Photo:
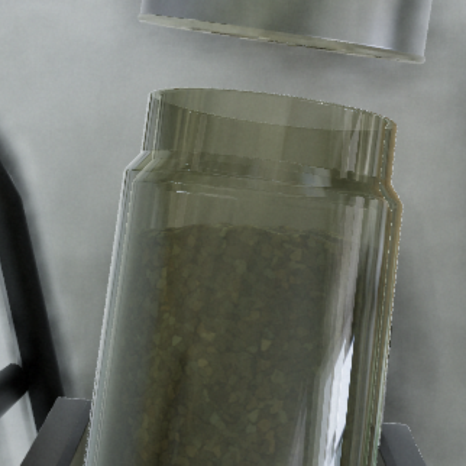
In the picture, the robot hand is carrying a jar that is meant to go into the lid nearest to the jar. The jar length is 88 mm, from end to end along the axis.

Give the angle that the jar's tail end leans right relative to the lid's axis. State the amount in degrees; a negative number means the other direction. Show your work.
Leading end at (273, 109)
50 mm back along its center line: (235, 424)
If it were straight, that would be at (231, 408)
The difference has a component of 5.9 px right
At about 6.21 px/mm, that's 5.9 / 6.21 = 1.0 mm
Its tail end leans asin(1.0 / 50) = 1° that way, so its leading end points left
Answer: 1
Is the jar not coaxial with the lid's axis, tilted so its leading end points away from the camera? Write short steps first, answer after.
If it were straight, the jar would be seen about 93° from end-on
It's seen about 83° from end-on
Its tail end leans 93 - 83 = 10° towards the camera, so its leading end points away from the camera
Answer: yes
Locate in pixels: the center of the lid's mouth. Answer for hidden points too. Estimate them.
(280, 41)
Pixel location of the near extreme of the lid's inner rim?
(281, 39)
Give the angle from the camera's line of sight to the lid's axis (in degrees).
89
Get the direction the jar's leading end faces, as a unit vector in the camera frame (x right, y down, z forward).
[0.11, -0.99, 0.12]
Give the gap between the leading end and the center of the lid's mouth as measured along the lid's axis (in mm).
11.1
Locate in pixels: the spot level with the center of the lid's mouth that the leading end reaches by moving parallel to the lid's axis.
(283, 41)
